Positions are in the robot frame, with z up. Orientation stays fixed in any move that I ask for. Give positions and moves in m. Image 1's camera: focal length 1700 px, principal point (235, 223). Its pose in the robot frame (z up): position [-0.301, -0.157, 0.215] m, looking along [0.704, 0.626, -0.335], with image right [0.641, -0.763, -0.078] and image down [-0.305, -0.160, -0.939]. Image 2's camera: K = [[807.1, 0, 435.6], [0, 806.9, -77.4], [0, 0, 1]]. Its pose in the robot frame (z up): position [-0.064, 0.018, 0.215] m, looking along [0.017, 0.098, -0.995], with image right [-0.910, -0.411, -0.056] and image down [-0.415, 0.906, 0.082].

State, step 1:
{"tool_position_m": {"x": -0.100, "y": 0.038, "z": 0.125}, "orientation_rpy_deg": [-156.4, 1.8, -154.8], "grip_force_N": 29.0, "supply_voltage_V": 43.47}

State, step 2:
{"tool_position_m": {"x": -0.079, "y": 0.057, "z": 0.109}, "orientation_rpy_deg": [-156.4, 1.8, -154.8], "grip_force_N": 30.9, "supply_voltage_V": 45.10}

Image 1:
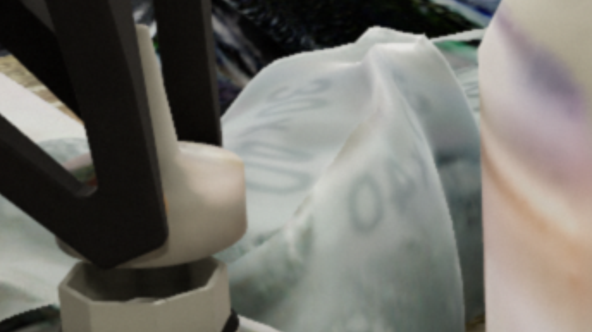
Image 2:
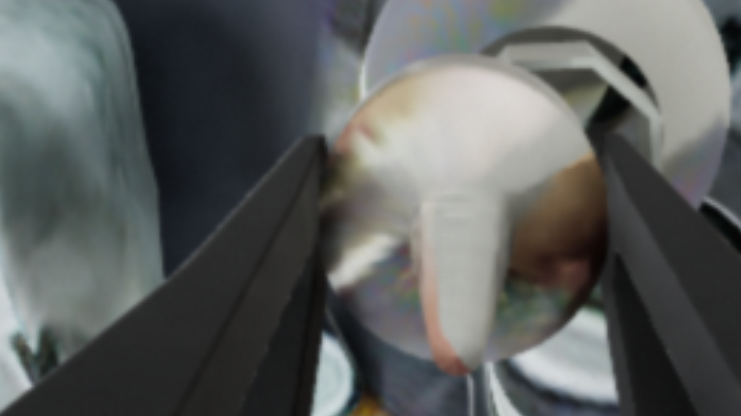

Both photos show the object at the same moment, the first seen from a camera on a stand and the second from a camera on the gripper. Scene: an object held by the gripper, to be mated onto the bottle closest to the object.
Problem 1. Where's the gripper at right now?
{"x": -0.079, "y": 0.057, "z": 0.109}

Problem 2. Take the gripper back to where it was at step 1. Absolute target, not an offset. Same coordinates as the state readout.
{"x": -0.100, "y": 0.038, "z": 0.125}

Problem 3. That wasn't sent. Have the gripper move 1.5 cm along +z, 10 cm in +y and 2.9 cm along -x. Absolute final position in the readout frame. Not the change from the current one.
{"x": -0.108, "y": 0.157, "z": 0.124}

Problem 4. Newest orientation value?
[-156.4, 1.8, -154.8]
